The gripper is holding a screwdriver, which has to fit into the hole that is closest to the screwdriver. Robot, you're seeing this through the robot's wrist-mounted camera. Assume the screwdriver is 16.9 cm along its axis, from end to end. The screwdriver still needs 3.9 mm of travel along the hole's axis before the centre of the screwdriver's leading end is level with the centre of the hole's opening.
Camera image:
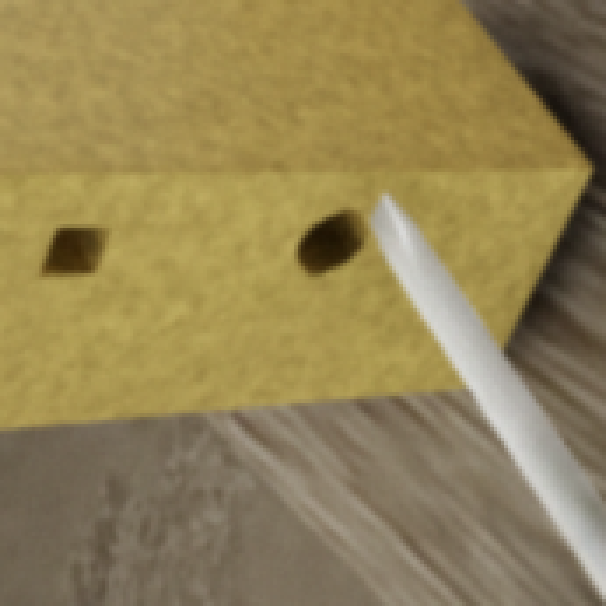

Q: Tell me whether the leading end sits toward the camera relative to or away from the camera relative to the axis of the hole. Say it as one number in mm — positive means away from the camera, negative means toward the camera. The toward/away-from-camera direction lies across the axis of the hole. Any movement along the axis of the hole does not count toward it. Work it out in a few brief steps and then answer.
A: Leading end at [378, 208], hole at [332, 242]
Gap along the axis ≈ 3.9 mm
Pushed straight in, it lands at [364, 187]
Its miss has a component of 27.3 px toward the camera
Scale that way ≈ 5.26 px/mm
Offset = 27.3 / 5.26 = 5.2 mm
=> -5.2
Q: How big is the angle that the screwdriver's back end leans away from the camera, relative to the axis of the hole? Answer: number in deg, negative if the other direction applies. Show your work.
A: If it were straight, the screwdriver would be seen about 51° from end-on
It's seen about 45° from end-on
Its back end leans 51 - 45 = 6° toward the camera, so its leading end points away from the camera
=> -6
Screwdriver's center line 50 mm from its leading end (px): [574, 505]
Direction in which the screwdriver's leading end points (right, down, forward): [-0.45, -0.45, 0.77]
